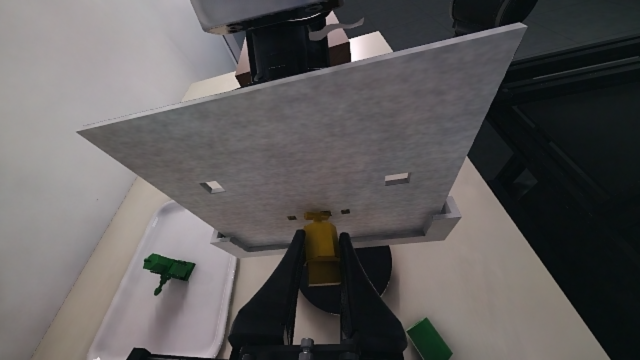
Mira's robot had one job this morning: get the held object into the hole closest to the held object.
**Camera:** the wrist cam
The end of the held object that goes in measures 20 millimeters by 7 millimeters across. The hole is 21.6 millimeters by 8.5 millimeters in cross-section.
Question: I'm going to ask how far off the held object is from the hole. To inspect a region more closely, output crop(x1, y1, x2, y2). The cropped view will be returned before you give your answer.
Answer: crop(270, 170, 410, 310)
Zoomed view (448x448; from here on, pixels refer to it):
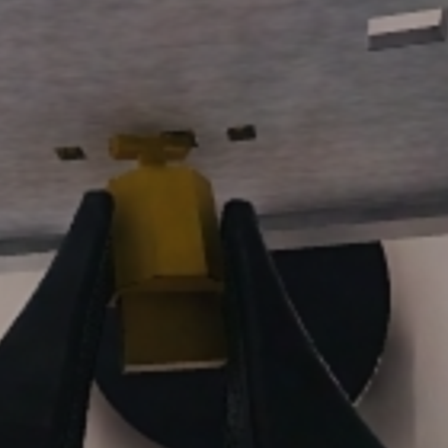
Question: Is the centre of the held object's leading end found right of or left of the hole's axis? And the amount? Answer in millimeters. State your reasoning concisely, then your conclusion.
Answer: Leading end at [150, 140], hole at [153, 143]
Gap along the axis ≈ 2.1 mm
Pushed straight in, it lands at [150, 133]
Its miss has a component of 3.8 px left
Scale that way ≈ 3.86 px/mm
Offset = 3.8 / 3.86 = 1.0 mm
=> 1.0 mm left
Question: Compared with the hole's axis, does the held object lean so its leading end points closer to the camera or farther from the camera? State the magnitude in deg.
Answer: 0°
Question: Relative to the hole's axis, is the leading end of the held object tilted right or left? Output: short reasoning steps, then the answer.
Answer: Leading end at [150, 140]
50 mm back along its center line: [173, 352]
If it were straight, that would be at [150, 354]
The difference has a component of 24.0 px right
At about 4.84 px/mm, that's 24.0 / 4.84 = 5.0 mm
Its back end leans asin(5.0 / 50) = 6° that way, so its leading end points left
=> left
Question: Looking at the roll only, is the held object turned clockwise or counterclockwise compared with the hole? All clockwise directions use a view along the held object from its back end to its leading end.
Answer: clockwise
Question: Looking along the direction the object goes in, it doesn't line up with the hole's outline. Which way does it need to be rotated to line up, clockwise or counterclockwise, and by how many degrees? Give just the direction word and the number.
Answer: counterclockwise 28
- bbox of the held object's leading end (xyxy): [108, 131, 191, 148]
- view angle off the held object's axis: 61°
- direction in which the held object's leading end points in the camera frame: [-0.11, -0.77, 0.62]
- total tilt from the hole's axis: 6°
